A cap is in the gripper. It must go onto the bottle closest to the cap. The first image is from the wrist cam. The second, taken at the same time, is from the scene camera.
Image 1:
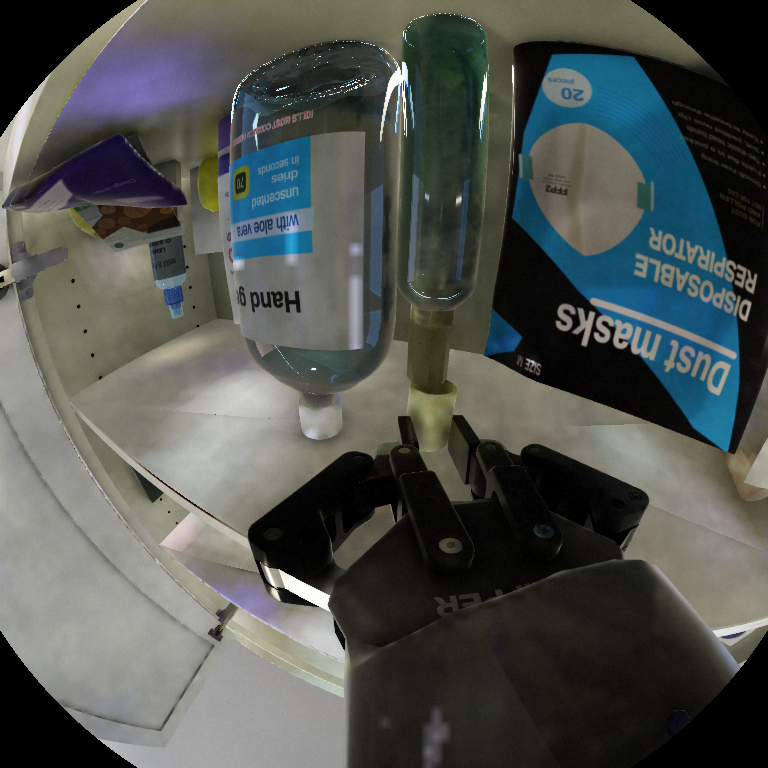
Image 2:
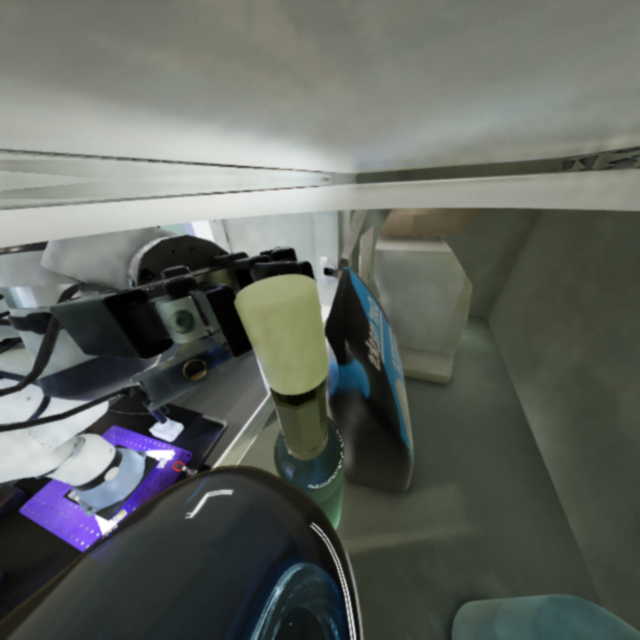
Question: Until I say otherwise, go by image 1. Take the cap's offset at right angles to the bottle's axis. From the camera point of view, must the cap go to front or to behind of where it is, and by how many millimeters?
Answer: To behind, 2.6 mm
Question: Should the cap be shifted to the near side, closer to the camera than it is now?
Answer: No
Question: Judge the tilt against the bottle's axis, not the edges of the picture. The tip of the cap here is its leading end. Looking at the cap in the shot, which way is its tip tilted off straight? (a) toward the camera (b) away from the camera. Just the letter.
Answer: b
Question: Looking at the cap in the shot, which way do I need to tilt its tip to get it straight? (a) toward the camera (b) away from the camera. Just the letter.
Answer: a
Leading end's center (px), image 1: (433, 385)
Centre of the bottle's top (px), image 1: (426, 376)
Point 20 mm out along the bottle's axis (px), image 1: (424, 408)
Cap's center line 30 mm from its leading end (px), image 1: (428, 433)
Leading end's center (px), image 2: (298, 369)
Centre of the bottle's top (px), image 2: (297, 384)
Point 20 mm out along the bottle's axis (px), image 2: (290, 344)
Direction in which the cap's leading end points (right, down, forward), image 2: [0.13, 0.85, 0.52]
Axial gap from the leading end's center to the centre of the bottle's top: 3.0 mm
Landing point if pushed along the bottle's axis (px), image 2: (299, 374)
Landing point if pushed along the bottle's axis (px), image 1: (434, 380)
